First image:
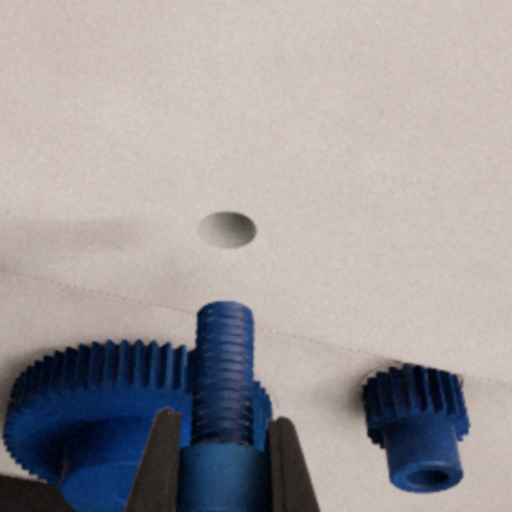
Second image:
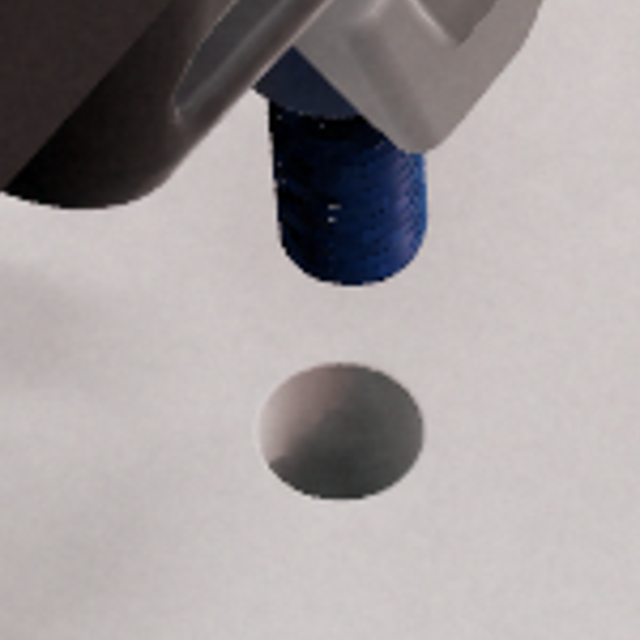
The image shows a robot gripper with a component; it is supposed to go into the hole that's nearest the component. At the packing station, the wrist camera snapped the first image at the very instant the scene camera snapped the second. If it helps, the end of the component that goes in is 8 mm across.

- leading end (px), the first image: (225, 315)
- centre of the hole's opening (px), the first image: (226, 231)
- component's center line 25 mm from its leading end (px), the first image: (220, 502)
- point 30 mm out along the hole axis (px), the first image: (225, 413)
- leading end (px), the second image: (353, 229)
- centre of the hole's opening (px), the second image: (340, 430)
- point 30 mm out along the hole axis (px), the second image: (342, 102)
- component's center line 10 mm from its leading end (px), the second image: (345, 126)
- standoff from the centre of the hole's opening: 16.5 mm
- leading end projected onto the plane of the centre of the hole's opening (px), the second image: (352, 405)
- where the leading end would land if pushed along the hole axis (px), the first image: (226, 223)

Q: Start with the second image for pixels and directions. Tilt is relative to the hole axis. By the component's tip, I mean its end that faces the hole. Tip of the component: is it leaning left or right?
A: Right.

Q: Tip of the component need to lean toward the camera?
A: Yes

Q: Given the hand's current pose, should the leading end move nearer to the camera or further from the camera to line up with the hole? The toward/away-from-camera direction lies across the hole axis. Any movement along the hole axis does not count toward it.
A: nearer
